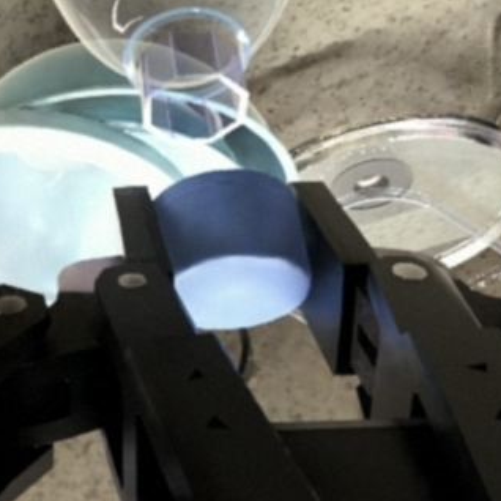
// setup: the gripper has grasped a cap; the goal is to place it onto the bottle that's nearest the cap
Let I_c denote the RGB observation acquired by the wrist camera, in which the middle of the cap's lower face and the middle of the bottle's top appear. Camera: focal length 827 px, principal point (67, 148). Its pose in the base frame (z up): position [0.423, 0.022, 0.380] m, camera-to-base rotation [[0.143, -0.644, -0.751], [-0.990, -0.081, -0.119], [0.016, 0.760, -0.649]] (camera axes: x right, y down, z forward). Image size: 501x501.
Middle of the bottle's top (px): (194, 110)
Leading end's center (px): (220, 213)
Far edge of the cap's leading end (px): (226, 252)
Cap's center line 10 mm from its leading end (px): (227, 256)
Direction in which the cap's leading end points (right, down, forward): [-0.02, -0.77, 0.63]
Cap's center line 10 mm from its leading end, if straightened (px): (227, 255)
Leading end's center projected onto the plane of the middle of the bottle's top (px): (201, 104)
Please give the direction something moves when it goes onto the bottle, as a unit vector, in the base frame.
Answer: [0.00, 0.00, -1.00]
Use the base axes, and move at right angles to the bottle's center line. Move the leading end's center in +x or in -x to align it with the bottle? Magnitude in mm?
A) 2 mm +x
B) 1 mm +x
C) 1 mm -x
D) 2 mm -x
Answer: D
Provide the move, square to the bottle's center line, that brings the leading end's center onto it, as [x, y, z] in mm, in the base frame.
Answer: [-2.1, 1.0, 0.0]
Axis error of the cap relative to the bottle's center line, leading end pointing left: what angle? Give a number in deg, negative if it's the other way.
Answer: 0
